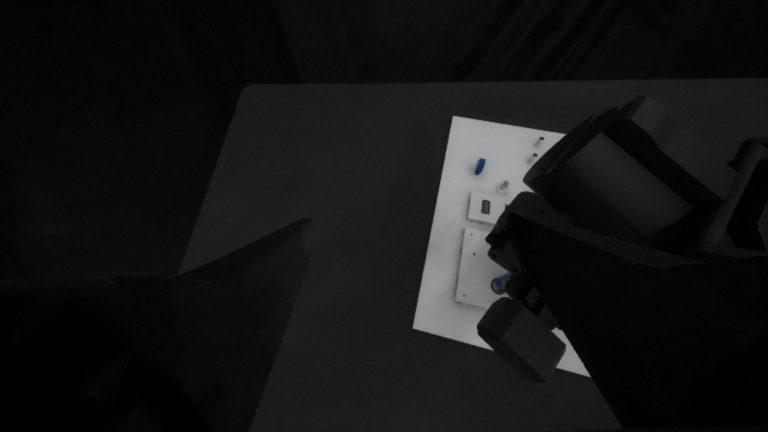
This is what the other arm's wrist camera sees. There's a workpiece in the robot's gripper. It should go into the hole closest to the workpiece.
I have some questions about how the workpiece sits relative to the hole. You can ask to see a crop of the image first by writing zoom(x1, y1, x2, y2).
zoom(460, 240, 560, 340)
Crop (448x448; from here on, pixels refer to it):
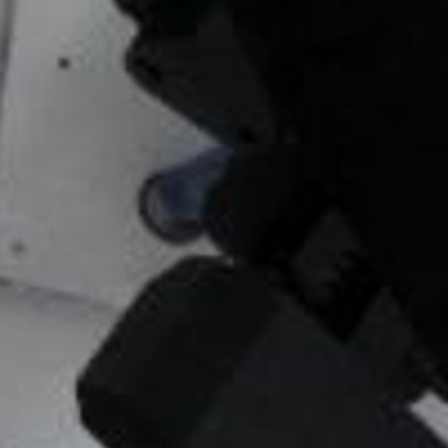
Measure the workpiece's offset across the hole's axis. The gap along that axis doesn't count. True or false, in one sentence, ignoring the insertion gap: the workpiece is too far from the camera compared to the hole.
True, it is too far from the camera.
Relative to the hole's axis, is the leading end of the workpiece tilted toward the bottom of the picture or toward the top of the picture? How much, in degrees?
Can't tell exactly from this view: probably between 11 deg up and 37 deg down. I'd look again from closer, or from another side.
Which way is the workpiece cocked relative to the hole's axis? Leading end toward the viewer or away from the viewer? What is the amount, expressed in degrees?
Hard to tell from this view: probably between 25 deg toward and 23 deg away. I'd look again from closer, or from another side.
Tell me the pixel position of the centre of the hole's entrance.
(174, 207)
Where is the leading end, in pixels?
(184, 191)
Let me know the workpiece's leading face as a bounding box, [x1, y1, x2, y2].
[157, 164, 211, 218]
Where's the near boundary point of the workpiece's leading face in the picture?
(160, 200)
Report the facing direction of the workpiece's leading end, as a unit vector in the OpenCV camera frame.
[0.04, 0.41, 0.91]
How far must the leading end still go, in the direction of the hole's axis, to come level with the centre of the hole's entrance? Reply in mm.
Can't tell exactly from this far: roughly 0 to 27 mm. A closer look would settle it.
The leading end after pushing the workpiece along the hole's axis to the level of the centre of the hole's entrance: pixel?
(177, 194)
